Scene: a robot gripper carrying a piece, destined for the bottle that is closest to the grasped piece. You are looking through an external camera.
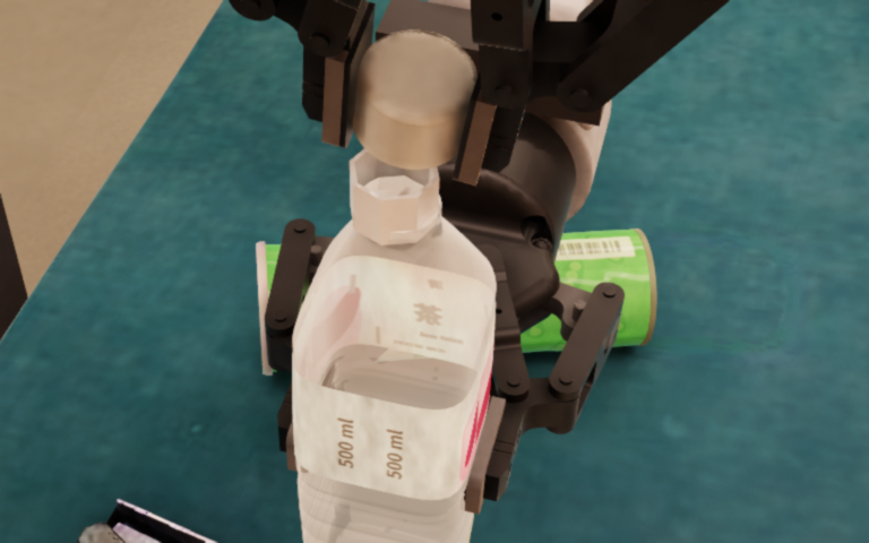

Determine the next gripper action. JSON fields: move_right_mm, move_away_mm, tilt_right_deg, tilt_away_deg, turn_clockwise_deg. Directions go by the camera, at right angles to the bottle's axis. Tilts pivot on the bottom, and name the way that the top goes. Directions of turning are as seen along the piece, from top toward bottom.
{"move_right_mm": -4.5, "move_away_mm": 1.4, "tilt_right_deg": -5, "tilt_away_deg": 12, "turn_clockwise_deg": 0}

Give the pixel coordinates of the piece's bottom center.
[411, 122]

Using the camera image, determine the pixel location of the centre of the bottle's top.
[394, 169]

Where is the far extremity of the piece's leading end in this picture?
[413, 77]

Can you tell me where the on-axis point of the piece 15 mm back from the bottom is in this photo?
[417, 87]

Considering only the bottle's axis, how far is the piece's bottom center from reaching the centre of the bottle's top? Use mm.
19 mm

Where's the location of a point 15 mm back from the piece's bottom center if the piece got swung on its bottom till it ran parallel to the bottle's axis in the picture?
[412, 78]

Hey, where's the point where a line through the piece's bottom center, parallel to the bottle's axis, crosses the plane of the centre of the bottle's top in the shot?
[409, 173]
